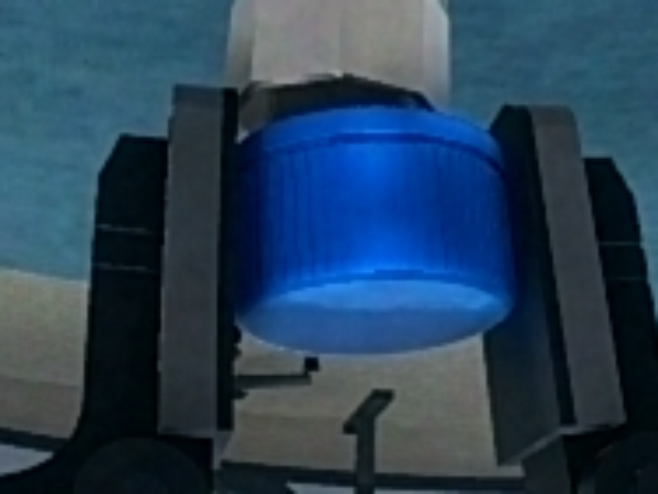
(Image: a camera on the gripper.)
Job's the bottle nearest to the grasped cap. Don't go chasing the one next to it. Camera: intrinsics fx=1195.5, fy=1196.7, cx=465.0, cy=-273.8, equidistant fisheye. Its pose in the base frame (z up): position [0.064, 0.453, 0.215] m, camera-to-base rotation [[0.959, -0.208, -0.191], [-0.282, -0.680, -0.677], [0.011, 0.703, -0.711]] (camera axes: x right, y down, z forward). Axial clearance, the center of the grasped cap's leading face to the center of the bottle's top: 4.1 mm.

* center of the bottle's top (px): [333, 125]
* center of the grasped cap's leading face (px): [363, 168]
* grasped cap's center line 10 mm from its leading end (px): [369, 252]
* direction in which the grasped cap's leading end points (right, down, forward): [-0.10, -0.70, 0.71]
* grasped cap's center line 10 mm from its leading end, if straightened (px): [360, 252]
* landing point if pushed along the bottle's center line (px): [364, 135]
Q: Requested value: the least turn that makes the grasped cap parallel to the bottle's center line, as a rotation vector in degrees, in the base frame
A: [-1, -5, 0]
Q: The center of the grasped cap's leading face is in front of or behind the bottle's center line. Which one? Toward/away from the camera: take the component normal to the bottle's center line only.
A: behind
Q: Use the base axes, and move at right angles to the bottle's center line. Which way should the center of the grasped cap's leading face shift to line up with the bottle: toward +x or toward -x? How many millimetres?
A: -x, 2.4 mm
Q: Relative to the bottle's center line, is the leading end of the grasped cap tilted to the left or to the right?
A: left
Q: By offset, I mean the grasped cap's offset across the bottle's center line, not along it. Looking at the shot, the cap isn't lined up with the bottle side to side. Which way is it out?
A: Right
